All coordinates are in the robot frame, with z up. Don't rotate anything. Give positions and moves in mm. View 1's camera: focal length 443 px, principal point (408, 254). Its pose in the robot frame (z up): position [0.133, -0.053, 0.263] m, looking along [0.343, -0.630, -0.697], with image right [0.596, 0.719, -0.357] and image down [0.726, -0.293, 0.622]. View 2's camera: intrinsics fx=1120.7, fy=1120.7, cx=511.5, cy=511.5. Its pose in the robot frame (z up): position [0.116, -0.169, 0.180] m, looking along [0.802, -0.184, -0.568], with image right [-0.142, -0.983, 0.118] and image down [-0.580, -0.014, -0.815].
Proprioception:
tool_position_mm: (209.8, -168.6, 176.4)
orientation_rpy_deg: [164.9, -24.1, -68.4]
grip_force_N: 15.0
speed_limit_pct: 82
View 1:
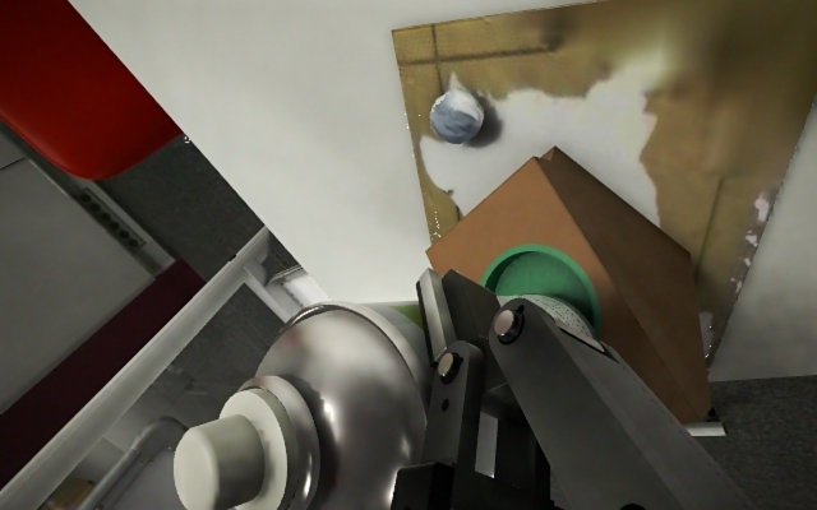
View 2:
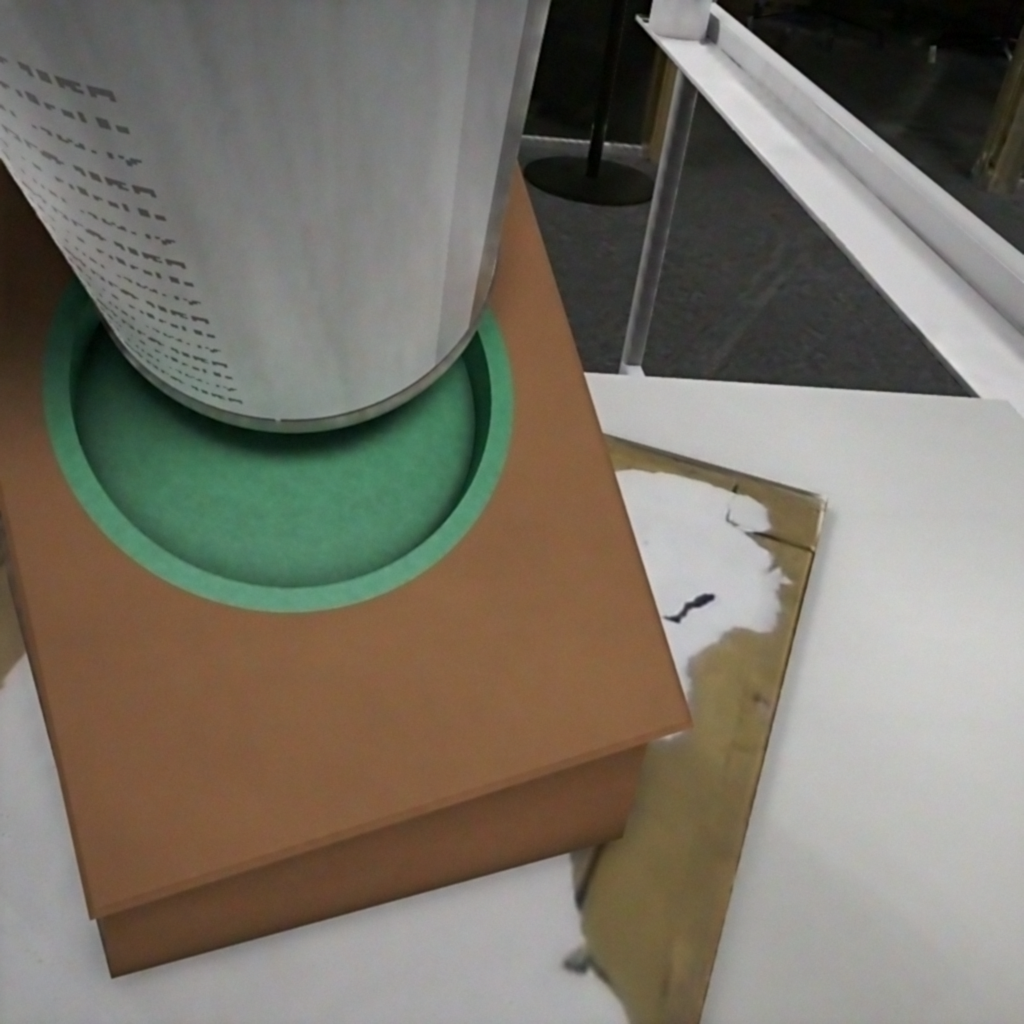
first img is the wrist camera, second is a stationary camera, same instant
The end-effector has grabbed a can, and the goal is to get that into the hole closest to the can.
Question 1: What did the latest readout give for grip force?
15.0 N

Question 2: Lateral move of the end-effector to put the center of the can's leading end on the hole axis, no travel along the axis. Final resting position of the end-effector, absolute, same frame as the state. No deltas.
(192.8, -168.9, 161.7)
